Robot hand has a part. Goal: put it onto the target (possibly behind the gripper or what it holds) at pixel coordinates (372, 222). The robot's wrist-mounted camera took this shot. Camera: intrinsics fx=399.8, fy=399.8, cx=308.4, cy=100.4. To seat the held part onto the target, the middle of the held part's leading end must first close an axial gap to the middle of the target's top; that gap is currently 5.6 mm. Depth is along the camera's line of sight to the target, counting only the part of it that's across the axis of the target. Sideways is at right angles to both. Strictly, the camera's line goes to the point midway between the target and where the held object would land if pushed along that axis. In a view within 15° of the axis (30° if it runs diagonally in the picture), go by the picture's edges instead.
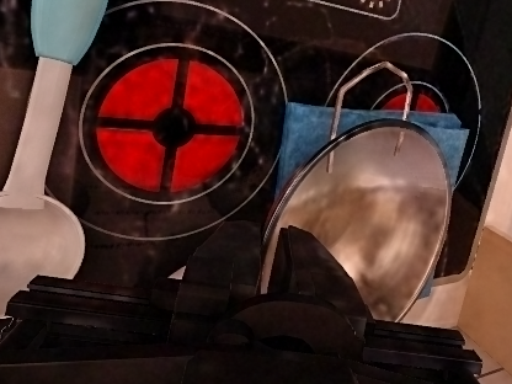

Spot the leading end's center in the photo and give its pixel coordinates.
(324, 214)
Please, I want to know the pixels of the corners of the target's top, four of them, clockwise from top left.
(291, 105), (473, 119), (428, 304), (251, 346)
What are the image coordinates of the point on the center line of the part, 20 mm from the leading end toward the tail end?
(355, 235)
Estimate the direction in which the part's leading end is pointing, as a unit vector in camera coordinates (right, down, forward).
[-0.58, -0.20, 0.79]
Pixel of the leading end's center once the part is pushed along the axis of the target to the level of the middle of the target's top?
(318, 208)
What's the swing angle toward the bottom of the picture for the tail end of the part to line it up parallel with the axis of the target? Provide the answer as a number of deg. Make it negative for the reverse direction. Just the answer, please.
6
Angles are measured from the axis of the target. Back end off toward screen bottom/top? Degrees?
Toward screen top, 6°
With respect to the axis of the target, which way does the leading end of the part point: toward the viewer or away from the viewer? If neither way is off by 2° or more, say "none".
Toward
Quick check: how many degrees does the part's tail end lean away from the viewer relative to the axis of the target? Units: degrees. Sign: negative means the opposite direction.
5
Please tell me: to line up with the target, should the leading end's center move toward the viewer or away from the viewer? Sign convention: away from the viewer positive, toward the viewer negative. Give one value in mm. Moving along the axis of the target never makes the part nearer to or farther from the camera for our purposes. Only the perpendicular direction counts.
31.8
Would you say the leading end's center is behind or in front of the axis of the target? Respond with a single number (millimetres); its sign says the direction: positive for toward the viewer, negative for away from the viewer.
31.8
